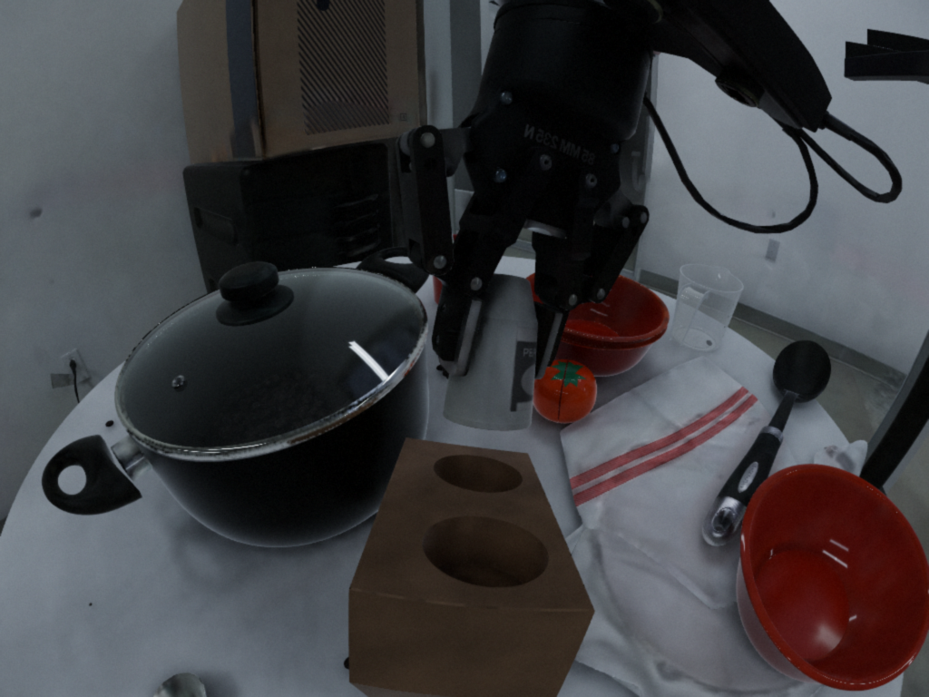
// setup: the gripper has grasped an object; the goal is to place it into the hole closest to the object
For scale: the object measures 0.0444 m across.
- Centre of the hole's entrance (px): [478, 472]
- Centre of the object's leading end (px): [487, 418]
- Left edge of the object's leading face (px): [443, 413]
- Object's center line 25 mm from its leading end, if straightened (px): [494, 370]
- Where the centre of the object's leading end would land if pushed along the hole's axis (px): [478, 471]
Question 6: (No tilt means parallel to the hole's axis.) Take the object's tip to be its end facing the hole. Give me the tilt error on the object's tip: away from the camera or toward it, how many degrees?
Toward the camera, 3°
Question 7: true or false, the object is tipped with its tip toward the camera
true
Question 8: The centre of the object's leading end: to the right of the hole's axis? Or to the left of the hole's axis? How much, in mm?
0 mm
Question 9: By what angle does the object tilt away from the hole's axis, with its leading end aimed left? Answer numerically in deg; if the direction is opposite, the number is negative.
-2
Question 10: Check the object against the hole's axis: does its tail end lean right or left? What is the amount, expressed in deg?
Left, 2 degrees
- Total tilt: 4 degrees
